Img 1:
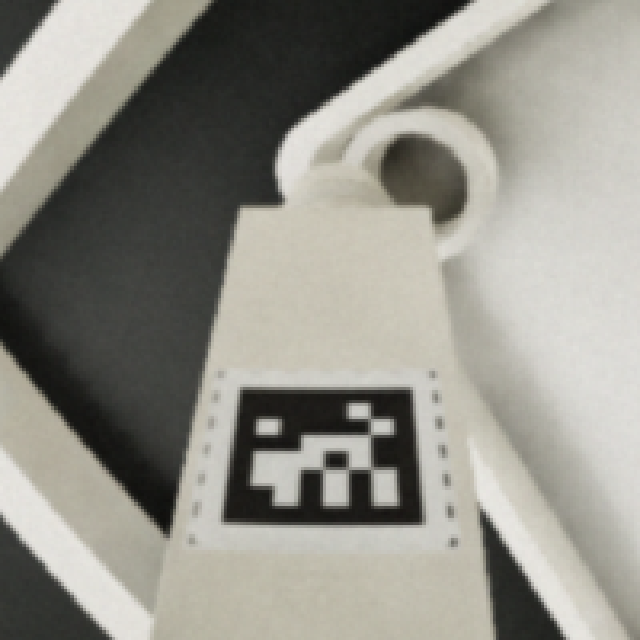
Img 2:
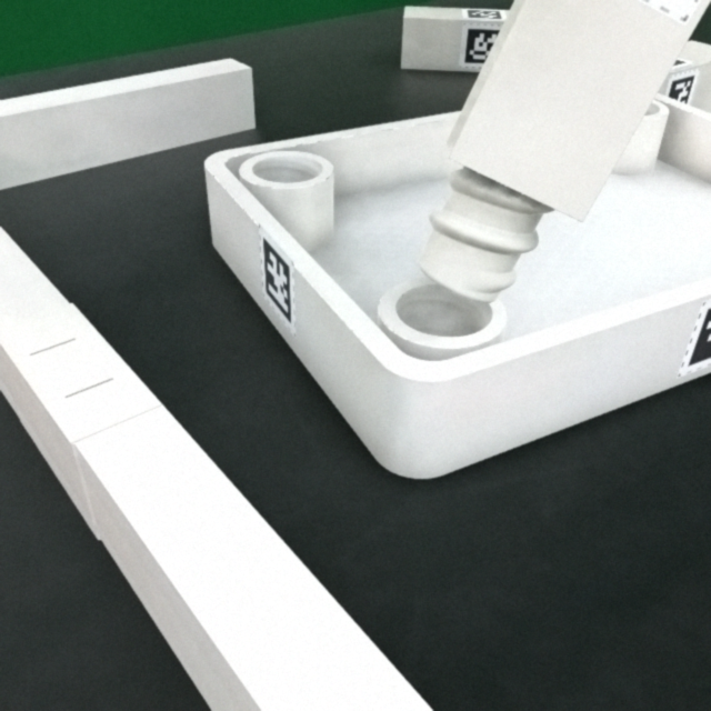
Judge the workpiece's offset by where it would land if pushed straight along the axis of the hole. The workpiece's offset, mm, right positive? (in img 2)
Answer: 1.9 mm

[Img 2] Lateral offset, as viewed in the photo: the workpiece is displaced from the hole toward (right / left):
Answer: Right

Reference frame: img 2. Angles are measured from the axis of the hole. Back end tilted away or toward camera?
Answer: away

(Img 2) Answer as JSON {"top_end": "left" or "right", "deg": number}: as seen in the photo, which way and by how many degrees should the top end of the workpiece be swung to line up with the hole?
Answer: {"top_end": "left", "deg": 21}

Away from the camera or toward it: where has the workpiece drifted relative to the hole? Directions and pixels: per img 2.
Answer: Toward it
